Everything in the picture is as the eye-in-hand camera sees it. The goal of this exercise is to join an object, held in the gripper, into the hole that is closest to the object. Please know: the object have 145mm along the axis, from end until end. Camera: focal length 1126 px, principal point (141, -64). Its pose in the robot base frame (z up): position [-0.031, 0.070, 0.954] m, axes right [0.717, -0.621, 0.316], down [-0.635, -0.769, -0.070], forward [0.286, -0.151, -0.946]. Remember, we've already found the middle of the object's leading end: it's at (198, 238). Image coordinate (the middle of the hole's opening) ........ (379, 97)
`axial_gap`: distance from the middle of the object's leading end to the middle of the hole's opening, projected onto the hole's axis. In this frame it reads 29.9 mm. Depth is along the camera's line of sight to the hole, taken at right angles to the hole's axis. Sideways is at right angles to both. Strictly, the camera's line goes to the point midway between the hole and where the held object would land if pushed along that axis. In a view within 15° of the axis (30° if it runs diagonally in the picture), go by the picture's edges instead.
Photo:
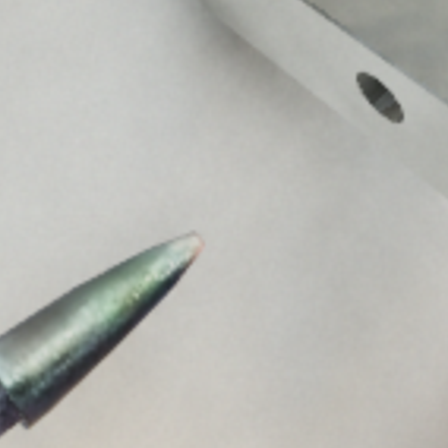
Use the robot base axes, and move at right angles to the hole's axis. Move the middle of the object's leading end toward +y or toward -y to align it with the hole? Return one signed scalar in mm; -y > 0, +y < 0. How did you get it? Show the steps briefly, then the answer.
Move toward the bottom of the picture ≈ 0.9 mm, along [-0.09, -0.93, 0.37]
Move further from the camera ≈ -0.8 mm, along [-0.04, -0.36, -0.93]
y: 0.9 × -0.93 + -0.8 × -0.36 = -0.5 mm
Answer: 0.5
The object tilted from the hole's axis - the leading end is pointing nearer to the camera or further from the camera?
further
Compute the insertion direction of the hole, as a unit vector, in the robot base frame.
[0.99, -0.10, 0.00]
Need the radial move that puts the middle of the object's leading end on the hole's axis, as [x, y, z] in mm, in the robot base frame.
[-0.1, -0.6, 1.0]
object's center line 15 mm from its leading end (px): (103, 315)
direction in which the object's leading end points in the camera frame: [0.77, -0.48, 0.42]
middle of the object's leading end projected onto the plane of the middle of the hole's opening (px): (373, 93)
